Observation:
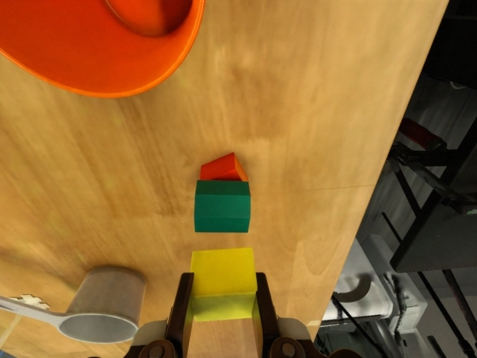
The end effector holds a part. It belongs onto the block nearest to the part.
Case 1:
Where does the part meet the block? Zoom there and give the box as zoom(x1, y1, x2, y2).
zoom(130, 180, 300, 350)
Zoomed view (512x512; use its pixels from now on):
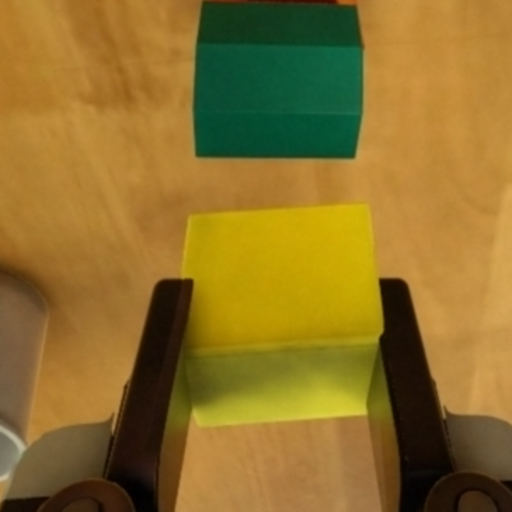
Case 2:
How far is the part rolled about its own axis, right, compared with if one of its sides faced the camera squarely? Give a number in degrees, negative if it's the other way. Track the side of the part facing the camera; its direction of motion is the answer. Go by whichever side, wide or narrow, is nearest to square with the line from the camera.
-4.3
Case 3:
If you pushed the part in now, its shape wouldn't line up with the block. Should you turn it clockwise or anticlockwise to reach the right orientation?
Turn it clockwise.
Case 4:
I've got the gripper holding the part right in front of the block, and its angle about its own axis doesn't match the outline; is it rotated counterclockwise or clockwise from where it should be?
It's rotated 7.6° counterclockwise from where it should be.
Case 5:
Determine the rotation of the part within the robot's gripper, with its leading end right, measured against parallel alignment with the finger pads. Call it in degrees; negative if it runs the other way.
-0.5
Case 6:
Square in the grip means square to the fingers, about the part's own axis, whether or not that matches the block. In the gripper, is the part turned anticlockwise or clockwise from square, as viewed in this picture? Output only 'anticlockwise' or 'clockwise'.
anticlockwise
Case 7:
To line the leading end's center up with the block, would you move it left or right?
Left
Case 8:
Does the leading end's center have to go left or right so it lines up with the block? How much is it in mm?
Left, 1.5 mm
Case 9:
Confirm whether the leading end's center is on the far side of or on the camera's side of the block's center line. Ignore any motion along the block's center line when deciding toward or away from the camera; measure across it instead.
Far side
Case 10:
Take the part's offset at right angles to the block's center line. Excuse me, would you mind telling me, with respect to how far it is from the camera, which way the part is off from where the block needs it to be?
Too far from the camera
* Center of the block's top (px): (277, 136)
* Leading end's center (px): (284, 245)
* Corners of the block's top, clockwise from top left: (191, 108), (363, 112), (355, 161), (193, 159)
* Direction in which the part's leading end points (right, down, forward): [-0.05, -0.61, 0.79]
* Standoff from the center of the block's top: 25.2 mm
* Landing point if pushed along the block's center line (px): (283, 148)
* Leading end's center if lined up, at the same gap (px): (277, 233)
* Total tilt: 0.5°
